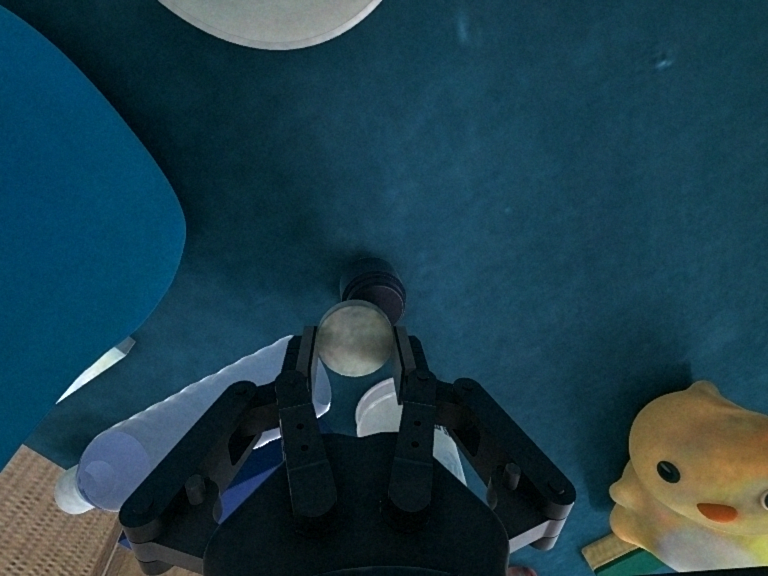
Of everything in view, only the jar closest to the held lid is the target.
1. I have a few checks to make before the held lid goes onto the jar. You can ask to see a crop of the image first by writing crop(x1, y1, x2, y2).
crop(260, 230, 460, 430)
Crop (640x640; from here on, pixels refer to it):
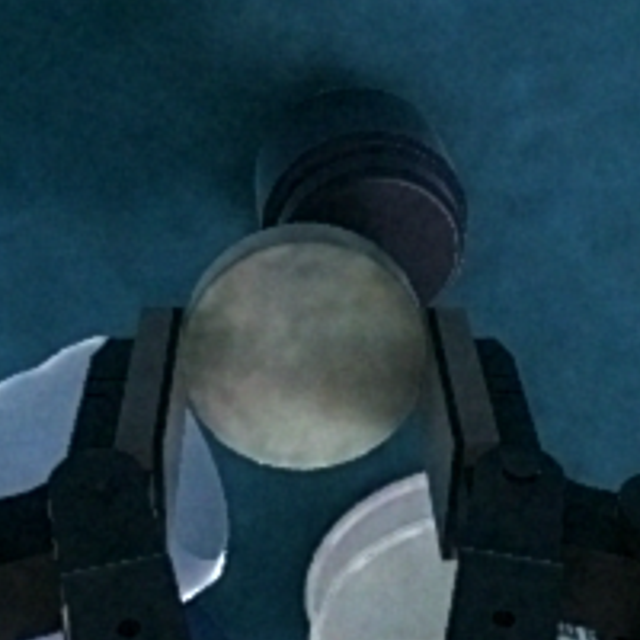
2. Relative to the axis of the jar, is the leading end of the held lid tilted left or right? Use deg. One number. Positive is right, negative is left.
2
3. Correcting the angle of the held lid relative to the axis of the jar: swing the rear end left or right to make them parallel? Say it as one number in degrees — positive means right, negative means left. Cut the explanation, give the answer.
2
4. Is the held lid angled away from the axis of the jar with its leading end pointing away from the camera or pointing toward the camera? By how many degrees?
Away, 12 deg
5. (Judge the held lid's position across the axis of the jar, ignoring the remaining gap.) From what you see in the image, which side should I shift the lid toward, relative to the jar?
The right
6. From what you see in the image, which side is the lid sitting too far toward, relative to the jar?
The left
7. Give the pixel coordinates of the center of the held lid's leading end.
(304, 334)
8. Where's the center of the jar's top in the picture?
(374, 256)
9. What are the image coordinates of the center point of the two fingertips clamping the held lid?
(304, 371)
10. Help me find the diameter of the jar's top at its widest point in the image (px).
187 px
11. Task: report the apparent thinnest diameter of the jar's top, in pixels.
157 px
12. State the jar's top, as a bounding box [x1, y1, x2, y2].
[281, 174, 465, 333]
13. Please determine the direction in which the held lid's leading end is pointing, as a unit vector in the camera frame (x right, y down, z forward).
[-0.09, -0.27, 0.96]
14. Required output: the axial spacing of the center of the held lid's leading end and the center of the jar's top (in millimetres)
19 mm
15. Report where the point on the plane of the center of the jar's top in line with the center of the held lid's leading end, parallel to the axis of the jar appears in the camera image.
(294, 275)
